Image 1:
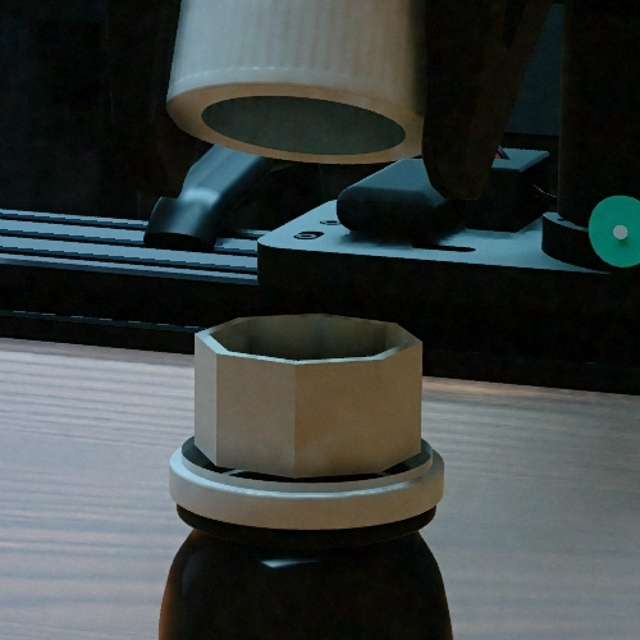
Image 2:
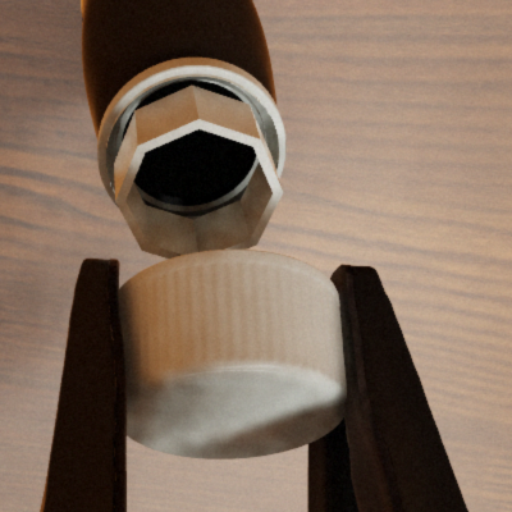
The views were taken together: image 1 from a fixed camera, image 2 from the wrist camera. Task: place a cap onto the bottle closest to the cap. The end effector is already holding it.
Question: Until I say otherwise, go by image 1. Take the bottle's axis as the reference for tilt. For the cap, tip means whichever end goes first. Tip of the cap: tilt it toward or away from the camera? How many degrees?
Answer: Away, 25°
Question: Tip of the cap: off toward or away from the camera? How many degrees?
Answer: Toward, 25°
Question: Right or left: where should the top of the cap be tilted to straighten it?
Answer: left
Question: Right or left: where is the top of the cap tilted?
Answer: right
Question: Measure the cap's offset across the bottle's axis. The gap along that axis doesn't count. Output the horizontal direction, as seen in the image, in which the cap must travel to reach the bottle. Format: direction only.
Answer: right
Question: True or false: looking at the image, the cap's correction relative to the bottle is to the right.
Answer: True
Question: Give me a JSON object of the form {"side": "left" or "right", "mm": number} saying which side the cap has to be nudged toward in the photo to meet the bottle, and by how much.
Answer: {"side": "right", "mm": 0.7}
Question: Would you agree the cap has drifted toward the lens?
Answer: No
